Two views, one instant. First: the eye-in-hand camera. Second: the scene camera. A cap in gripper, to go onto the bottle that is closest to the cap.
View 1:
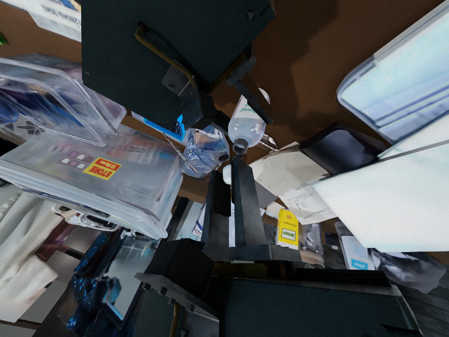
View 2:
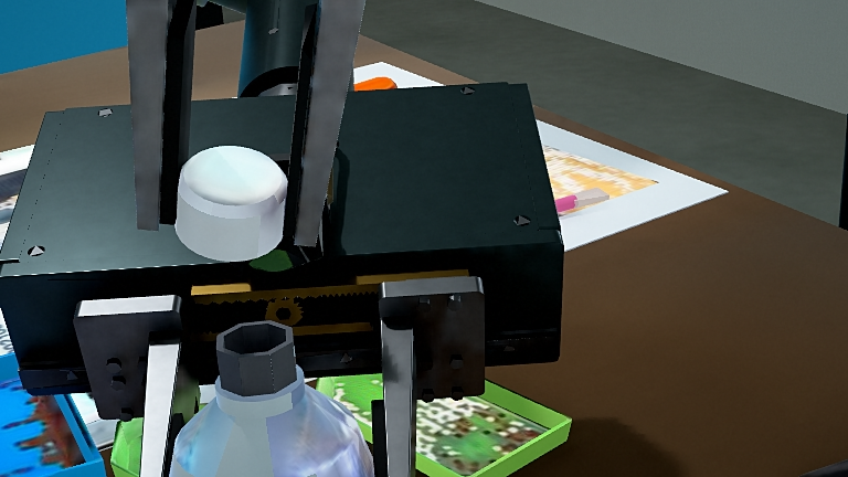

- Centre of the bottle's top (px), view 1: (239, 149)
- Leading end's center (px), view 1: (233, 169)
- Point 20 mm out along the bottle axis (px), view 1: (235, 163)
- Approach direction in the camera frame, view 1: [0.28, -0.79, 0.55]
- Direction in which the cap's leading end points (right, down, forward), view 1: [-0.06, -0.87, 0.50]
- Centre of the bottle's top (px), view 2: (254, 338)
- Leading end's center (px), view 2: (229, 225)
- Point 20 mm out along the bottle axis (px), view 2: (244, 252)
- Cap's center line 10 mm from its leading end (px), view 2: (232, 186)
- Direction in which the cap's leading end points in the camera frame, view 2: [-0.14, 0.76, 0.64]
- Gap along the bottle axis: 26.7 mm
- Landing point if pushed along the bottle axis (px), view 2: (244, 342)
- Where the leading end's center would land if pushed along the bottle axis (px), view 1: (239, 150)
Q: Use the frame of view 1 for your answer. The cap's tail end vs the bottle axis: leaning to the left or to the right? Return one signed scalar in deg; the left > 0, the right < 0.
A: -20
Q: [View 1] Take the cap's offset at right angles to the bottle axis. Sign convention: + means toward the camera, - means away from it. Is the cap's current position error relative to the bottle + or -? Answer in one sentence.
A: The error is -.
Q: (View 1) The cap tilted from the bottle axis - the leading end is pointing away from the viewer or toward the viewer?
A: Toward
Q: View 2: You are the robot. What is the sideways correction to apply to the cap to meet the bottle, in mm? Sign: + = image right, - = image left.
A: +2.2 mm
